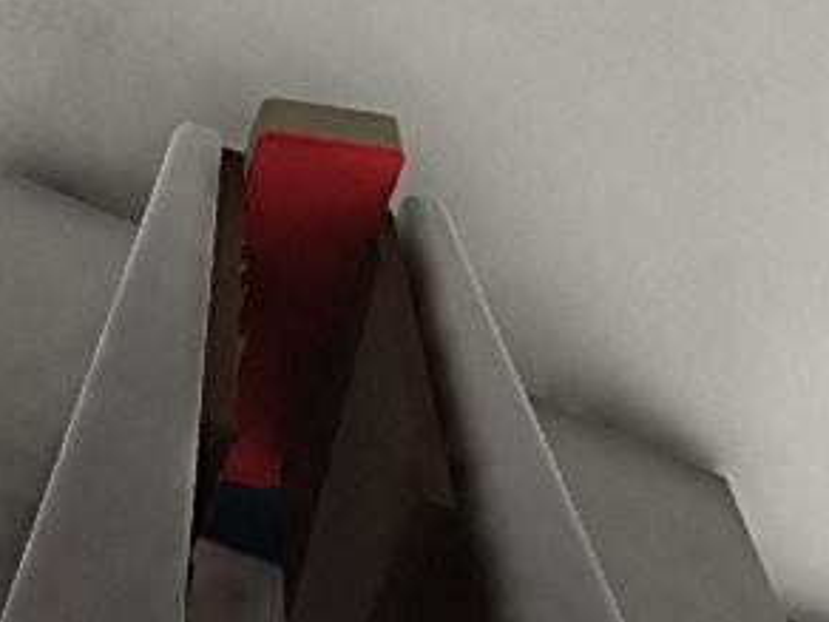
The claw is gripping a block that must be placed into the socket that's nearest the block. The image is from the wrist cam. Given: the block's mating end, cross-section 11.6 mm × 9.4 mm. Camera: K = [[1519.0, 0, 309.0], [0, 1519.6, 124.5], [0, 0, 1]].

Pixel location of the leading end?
(212, 452)
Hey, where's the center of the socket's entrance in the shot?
(240, 508)
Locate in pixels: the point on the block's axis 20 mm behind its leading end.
(280, 261)
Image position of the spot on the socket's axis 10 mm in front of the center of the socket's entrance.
(287, 421)
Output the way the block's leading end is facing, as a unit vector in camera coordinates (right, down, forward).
[-0.31, 0.89, 0.32]
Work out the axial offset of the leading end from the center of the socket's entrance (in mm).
2.5 mm
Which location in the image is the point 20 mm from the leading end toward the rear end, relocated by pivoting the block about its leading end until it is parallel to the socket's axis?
(306, 273)
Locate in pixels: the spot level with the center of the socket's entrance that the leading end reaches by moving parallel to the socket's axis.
(201, 473)
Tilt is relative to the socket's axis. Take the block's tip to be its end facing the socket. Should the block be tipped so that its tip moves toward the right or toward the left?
Its tip should move toward the left.
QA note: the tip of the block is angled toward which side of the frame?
Right
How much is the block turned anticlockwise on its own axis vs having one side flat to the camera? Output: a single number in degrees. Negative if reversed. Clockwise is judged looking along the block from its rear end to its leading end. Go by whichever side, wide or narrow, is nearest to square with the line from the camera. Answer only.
8
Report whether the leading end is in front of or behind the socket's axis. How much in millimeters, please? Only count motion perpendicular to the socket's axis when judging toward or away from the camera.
Behind, 1.8 mm
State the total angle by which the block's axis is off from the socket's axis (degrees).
7 deg
